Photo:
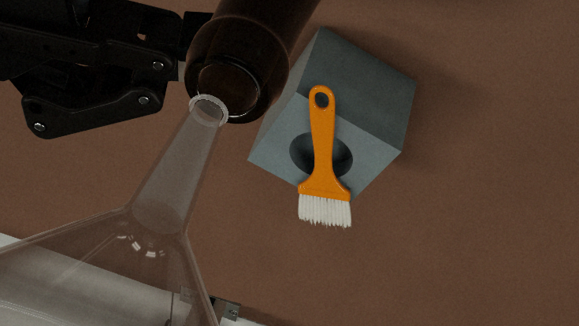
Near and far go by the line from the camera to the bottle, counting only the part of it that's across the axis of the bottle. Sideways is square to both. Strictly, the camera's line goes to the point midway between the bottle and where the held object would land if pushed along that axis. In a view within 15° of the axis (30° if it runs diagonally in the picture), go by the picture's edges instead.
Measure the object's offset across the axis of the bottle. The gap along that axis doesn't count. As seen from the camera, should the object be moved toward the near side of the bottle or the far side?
far
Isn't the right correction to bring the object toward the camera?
No
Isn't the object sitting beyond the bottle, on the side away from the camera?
No
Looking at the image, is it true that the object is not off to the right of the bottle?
Yes
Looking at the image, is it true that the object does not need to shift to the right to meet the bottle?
No
